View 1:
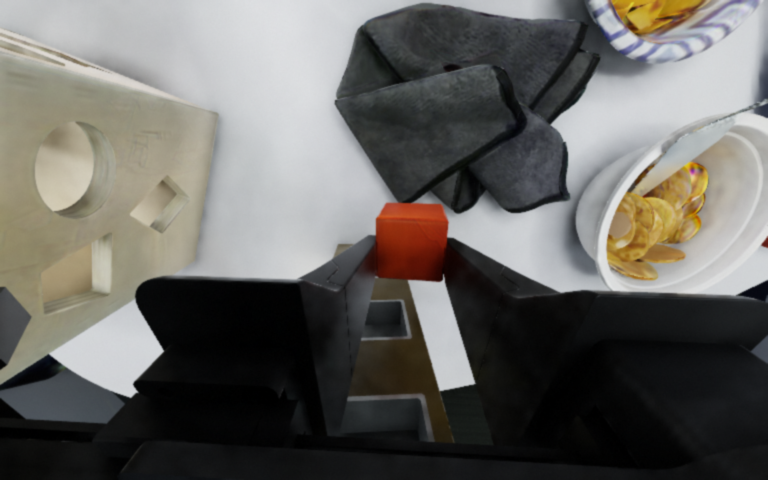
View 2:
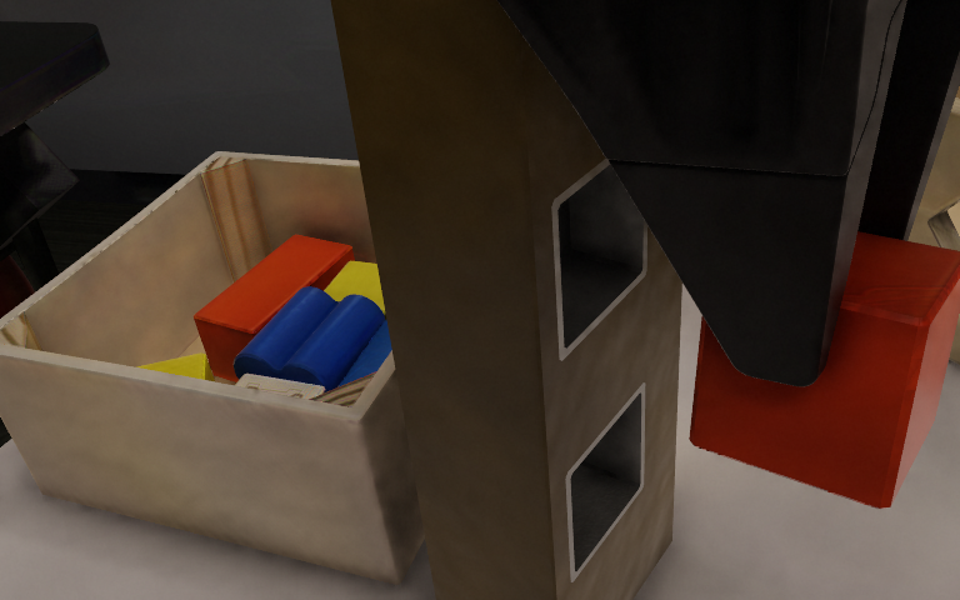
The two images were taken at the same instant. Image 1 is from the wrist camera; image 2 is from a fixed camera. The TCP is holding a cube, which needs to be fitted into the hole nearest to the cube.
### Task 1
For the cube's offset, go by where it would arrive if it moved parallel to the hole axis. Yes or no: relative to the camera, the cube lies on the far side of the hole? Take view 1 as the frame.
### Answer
No

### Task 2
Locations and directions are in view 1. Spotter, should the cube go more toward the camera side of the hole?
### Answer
No

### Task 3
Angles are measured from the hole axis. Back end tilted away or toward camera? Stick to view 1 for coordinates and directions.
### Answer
toward

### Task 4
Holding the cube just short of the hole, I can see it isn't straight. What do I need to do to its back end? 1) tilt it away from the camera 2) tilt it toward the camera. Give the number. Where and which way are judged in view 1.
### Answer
1

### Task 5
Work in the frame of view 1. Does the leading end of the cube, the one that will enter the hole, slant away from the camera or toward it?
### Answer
away

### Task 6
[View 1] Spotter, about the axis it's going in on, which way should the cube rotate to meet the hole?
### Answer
Counterclockwise

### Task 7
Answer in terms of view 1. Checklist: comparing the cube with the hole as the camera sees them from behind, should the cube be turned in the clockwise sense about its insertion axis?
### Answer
No

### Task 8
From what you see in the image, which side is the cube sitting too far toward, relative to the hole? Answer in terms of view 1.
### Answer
The right

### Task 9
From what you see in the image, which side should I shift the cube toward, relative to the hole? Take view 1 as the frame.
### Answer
The left

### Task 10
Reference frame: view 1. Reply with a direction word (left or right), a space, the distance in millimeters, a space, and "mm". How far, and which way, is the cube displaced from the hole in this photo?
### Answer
right 17.4 mm

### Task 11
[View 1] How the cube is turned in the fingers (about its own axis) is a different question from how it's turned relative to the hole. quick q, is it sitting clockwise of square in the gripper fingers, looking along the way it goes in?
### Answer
yes

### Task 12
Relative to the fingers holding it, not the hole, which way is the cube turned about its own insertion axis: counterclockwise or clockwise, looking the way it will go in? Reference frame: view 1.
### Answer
Clockwise

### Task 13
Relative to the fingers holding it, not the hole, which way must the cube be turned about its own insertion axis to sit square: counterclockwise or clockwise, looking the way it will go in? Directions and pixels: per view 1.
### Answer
Counterclockwise
